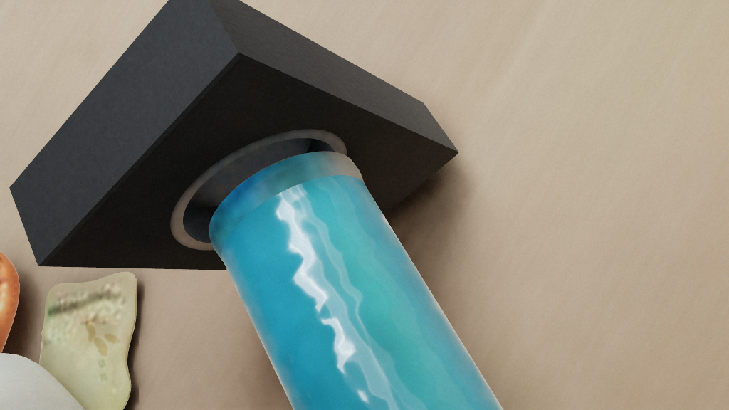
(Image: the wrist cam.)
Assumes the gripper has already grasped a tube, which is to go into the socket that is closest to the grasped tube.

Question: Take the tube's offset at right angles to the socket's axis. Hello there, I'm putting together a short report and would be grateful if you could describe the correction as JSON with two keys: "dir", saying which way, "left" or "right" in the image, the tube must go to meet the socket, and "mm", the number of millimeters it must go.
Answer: {"dir": "left", "mm": 4}
